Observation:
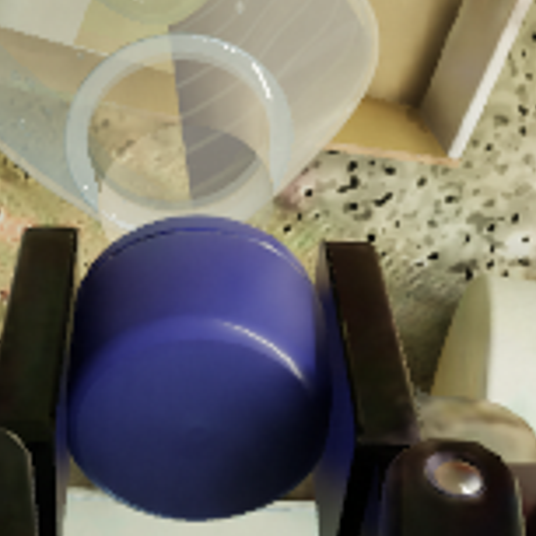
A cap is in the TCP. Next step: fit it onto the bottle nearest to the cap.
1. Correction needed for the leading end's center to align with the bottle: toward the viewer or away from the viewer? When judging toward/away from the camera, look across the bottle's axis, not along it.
Toward
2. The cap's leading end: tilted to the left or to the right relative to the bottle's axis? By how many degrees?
4° right
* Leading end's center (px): (196, 315)
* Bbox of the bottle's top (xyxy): [99, 126, 274, 277]
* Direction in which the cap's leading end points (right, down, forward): [0.01, -0.41, 0.91]
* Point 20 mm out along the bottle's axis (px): (197, 291)
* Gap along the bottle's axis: 17.4 mm
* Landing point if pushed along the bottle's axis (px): (187, 239)
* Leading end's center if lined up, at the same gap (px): (196, 278)
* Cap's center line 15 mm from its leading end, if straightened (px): (205, 394)
